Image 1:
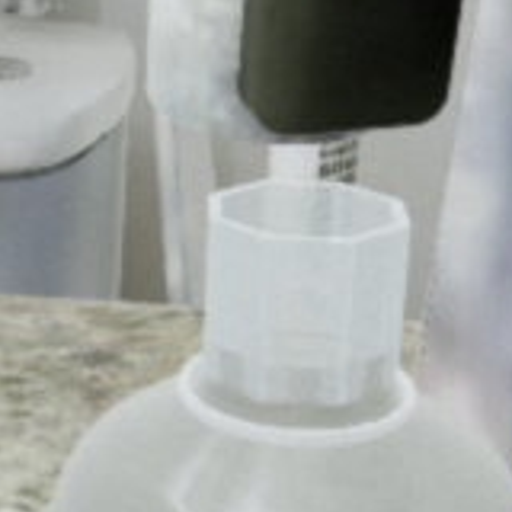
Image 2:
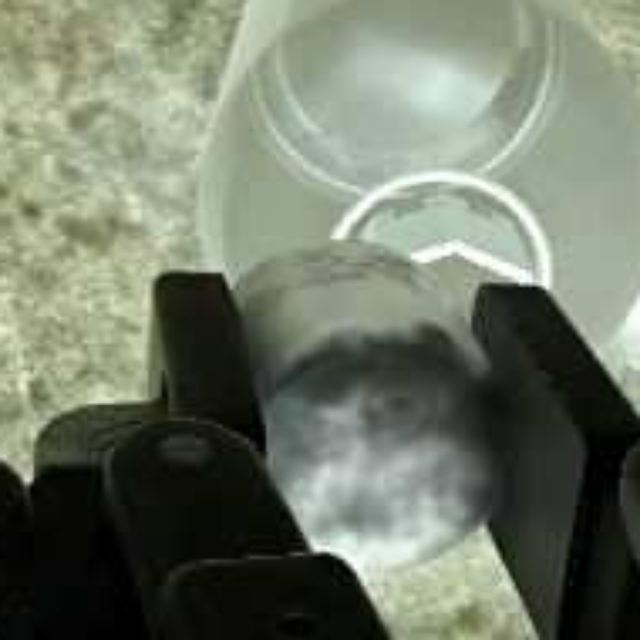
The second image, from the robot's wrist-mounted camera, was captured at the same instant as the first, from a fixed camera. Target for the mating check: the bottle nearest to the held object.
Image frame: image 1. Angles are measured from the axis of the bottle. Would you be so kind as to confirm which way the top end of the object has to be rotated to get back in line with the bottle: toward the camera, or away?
Away
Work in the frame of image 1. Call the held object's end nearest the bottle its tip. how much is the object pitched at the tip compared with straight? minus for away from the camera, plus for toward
-10°
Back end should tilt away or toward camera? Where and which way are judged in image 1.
away
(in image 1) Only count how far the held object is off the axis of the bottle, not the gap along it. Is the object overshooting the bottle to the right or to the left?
left
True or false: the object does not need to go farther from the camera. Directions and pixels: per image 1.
True
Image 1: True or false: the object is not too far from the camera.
False
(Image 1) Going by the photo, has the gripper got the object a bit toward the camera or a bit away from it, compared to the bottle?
A bit away from the camera, 11.5 mm.
